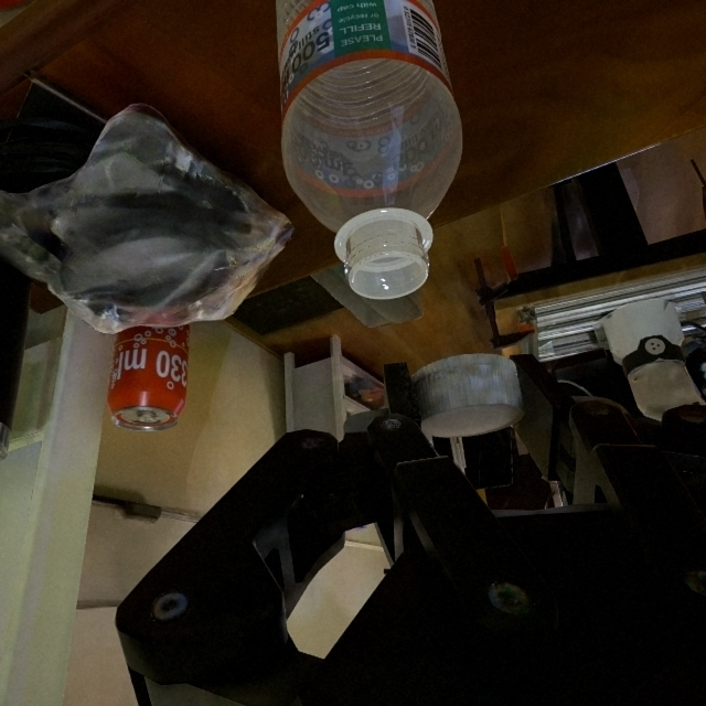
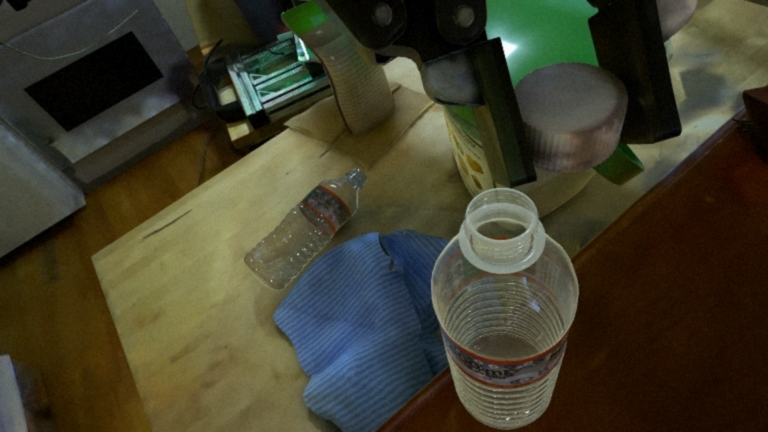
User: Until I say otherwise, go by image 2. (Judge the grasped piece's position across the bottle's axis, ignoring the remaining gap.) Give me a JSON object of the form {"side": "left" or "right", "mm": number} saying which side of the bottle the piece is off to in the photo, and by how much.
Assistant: {"side": "right", "mm": 17.1}
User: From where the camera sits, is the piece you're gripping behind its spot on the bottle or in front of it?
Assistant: Behind
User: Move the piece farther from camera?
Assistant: No
